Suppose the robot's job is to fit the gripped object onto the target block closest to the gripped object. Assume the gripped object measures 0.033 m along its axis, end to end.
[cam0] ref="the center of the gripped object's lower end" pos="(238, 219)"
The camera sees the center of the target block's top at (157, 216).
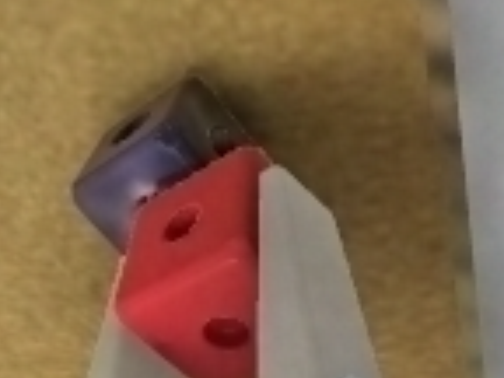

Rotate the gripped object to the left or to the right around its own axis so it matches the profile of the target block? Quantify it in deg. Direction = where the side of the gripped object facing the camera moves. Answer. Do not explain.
1° left
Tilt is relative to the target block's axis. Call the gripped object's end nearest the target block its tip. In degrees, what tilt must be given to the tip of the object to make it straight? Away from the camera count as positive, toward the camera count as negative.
+5°
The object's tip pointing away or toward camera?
toward
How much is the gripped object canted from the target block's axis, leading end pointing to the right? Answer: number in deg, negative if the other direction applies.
-7
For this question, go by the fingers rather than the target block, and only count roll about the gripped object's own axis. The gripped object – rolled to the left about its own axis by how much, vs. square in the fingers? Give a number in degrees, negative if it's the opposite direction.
-2
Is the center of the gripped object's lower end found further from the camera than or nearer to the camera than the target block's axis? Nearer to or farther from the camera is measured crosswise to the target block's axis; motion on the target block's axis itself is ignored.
nearer
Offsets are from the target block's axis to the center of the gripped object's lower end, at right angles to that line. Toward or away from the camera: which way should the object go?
Away from the camera
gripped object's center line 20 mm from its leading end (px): (231, 284)
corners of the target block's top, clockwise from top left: (62, 197), (164, 130), (254, 236), (150, 291)
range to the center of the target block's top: 17.9 cm
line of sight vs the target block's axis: 37°
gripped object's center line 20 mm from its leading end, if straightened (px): (222, 275)
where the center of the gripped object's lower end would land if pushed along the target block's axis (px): (241, 208)
